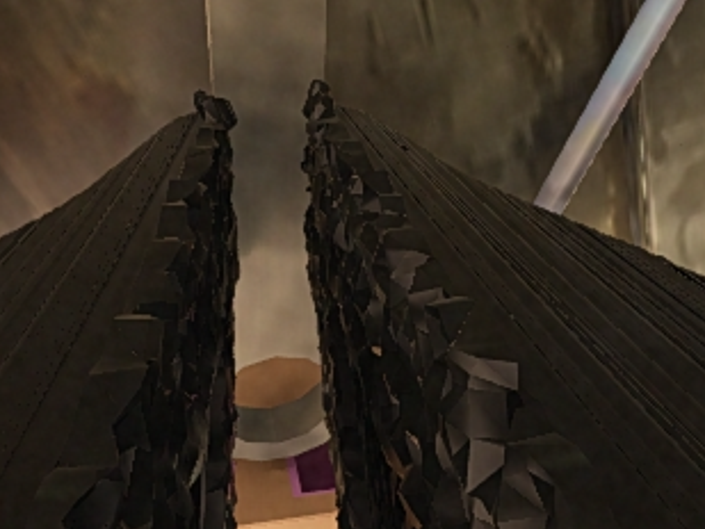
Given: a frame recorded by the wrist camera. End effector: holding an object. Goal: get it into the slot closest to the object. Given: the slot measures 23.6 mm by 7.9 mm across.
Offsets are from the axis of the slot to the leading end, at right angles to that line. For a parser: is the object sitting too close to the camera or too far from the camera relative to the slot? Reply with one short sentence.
It is too close to the camera.
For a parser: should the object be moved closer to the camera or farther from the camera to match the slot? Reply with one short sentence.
It should be moved farther from the camera.
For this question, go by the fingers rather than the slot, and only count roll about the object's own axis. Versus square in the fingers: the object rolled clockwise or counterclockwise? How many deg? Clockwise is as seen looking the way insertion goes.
6° counterclockwise
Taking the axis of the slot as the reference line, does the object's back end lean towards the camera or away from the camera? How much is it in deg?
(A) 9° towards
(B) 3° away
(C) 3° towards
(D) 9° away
B
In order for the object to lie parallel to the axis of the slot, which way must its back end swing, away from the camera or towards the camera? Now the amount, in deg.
3° towards
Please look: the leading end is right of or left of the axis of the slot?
Left
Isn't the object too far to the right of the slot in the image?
No
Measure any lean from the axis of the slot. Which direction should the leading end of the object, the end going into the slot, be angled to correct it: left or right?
left
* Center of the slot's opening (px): (381, 454)
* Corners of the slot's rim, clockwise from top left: (290, 440), (453, 420), (473, 470), (301, 493)
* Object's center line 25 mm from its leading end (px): (271, 298)
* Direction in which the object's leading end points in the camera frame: [-0.01, 0.85, 0.52]
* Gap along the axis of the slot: 3 mm
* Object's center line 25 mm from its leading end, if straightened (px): (285, 309)
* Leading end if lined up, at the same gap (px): (384, 443)
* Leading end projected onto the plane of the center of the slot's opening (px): (273, 452)
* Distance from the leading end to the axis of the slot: 15 mm
